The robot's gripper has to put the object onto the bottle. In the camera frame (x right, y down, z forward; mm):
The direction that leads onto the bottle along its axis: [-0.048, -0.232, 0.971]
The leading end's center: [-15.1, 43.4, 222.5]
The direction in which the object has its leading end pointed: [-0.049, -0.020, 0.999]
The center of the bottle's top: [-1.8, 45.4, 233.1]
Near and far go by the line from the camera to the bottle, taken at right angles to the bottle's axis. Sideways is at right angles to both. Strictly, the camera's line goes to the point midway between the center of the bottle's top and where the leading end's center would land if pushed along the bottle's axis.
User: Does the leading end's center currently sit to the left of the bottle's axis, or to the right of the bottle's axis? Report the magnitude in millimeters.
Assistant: left, 13.7 mm
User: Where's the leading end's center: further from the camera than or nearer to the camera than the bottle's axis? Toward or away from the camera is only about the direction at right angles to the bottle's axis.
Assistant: nearer
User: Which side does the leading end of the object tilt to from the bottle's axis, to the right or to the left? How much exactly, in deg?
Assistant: 0°
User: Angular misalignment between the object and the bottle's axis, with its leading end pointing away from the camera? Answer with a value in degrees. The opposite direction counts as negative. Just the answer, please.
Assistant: 12
